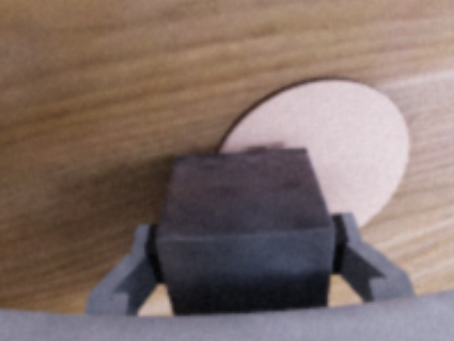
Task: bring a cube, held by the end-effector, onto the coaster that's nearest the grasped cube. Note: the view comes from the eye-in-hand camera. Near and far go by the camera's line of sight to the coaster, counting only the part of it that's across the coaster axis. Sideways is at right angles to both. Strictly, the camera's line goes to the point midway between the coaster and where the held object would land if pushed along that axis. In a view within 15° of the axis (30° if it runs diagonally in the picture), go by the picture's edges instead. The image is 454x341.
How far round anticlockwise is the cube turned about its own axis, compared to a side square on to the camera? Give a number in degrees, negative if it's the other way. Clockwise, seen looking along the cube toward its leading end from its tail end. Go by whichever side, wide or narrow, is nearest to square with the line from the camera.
1
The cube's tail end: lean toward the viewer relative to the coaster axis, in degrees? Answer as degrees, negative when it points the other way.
11
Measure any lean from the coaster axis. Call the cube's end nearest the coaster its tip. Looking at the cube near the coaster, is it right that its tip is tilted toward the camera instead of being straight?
No
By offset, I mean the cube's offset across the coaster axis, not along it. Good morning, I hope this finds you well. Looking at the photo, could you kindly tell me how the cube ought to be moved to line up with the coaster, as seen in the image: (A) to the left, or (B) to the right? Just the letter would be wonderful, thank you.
B
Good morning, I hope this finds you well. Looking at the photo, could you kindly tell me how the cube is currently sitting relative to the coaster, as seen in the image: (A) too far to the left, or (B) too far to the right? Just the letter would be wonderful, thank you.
A
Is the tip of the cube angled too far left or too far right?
Too far right
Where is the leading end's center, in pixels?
(244, 207)
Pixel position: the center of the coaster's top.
(316, 179)
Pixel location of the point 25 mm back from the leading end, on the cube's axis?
(246, 245)
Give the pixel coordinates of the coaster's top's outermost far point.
(337, 241)
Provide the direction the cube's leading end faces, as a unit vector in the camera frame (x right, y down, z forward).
[-0.02, -0.47, 0.88]
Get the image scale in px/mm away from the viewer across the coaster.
1.6
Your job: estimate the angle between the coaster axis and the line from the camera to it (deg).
44
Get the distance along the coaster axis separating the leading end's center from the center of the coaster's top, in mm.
8
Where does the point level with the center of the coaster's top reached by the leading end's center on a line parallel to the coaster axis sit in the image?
(240, 195)
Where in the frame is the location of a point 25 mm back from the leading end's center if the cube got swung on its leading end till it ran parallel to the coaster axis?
(258, 250)
